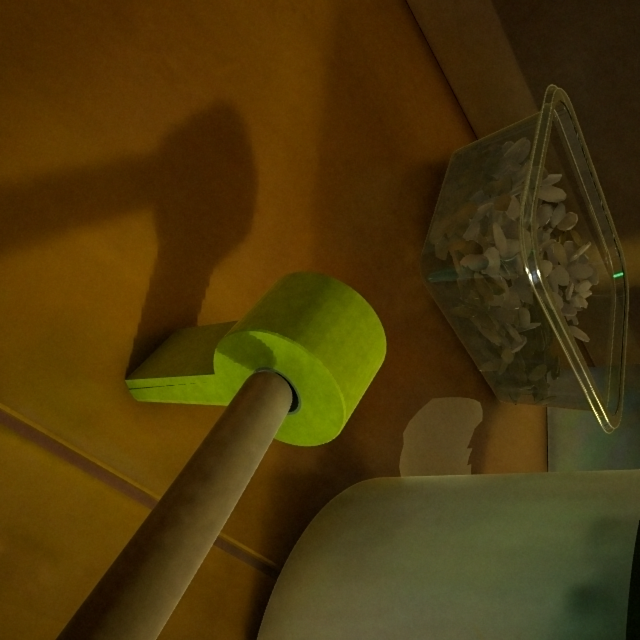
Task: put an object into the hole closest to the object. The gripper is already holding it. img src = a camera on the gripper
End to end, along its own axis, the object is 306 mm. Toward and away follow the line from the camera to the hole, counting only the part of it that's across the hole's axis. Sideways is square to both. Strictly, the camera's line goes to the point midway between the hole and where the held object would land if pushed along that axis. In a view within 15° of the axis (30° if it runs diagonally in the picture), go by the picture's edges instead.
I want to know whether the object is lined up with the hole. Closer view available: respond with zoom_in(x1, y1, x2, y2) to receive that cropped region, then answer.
zoom_in(140, 240, 400, 500)
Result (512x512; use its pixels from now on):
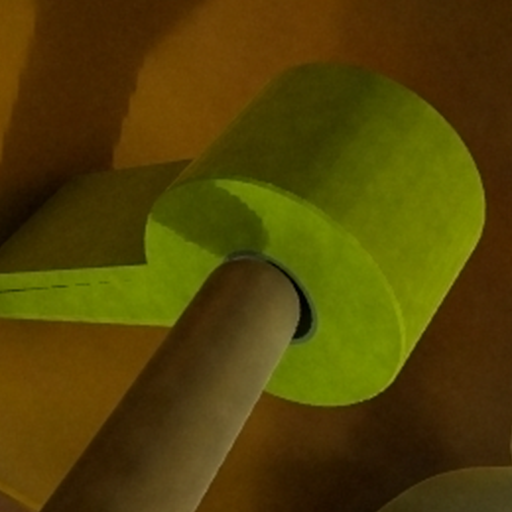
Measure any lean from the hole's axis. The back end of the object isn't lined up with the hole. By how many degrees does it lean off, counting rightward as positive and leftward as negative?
+4°
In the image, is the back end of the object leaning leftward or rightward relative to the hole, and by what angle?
Rightward, 4°
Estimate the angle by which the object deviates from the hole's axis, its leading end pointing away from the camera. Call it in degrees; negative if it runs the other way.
11
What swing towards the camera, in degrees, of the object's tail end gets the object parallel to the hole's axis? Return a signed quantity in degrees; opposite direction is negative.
-11
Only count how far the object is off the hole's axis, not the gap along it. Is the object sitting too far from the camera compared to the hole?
No
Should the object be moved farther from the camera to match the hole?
Yes
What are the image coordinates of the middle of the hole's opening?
(268, 298)
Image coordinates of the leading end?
(260, 290)
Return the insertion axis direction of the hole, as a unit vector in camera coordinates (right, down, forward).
[0.44, -0.56, 0.70]
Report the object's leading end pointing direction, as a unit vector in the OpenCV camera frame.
[0.30, -0.49, 0.82]
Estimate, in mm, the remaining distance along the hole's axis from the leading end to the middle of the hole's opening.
6.8 mm
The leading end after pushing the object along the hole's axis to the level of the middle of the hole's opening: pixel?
(288, 254)
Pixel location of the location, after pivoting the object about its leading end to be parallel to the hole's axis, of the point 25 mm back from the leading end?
(141, 444)
